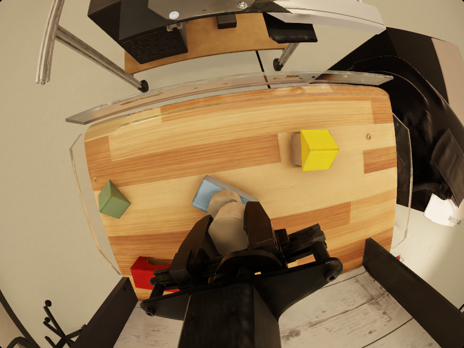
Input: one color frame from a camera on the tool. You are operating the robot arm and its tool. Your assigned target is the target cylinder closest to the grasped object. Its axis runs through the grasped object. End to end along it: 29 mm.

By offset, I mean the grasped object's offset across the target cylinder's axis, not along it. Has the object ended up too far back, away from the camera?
Yes
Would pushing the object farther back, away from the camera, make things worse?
Yes
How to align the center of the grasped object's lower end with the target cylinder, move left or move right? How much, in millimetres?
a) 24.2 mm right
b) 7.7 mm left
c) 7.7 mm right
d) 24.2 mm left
b
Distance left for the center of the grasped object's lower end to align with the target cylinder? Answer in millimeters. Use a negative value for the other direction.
7.7
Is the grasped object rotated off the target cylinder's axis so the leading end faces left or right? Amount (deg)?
Right, 9°
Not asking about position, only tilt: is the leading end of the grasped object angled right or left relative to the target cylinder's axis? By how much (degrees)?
Right, 9°
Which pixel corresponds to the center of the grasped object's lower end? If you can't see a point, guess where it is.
(236, 220)
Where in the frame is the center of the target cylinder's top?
(225, 215)
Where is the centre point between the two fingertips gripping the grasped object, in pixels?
(232, 220)
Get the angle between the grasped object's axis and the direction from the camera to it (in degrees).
23°
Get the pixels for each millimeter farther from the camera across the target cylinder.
1.2
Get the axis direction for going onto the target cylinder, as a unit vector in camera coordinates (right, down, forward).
[-0.02, -0.13, 0.99]
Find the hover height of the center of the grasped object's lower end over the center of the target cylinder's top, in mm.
5.6 mm
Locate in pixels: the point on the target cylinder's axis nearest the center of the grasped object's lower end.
(225, 217)
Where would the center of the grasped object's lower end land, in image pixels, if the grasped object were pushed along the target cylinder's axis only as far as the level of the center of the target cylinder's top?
(235, 217)
